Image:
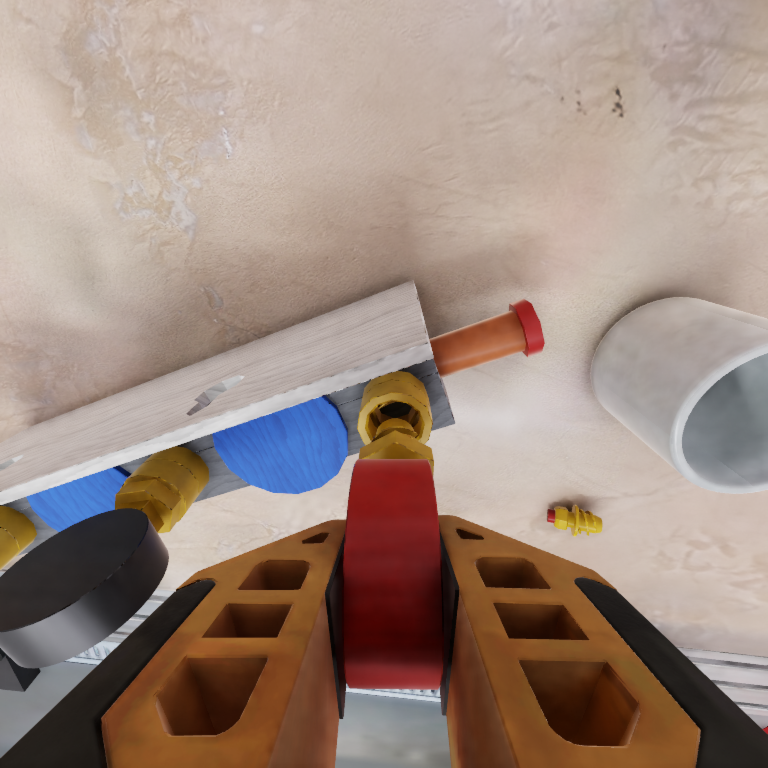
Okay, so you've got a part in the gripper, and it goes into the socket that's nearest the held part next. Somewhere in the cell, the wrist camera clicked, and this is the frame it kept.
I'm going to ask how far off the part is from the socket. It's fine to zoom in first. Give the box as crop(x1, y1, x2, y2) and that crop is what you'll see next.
crop(310, 380, 470, 540)
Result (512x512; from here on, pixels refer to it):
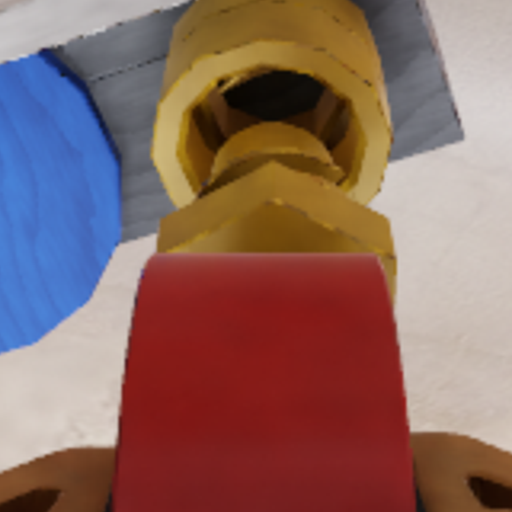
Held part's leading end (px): [273, 168]
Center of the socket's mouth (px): [270, 148]
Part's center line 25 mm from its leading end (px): [274, 292]
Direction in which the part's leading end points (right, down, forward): [0.02, -0.39, 0.92]
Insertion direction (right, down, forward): [0.04, -0.41, 0.91]

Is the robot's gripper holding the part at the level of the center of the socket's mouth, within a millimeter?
Yes
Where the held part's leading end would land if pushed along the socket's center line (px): [273, 167]

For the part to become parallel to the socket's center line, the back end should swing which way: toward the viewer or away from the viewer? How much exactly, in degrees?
1 degree away

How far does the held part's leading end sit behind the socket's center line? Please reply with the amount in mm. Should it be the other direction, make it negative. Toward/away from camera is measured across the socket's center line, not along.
+2.8

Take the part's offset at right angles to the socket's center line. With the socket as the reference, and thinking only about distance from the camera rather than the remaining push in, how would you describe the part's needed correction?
Closer to the camera

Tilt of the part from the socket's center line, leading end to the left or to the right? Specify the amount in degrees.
1 degree left
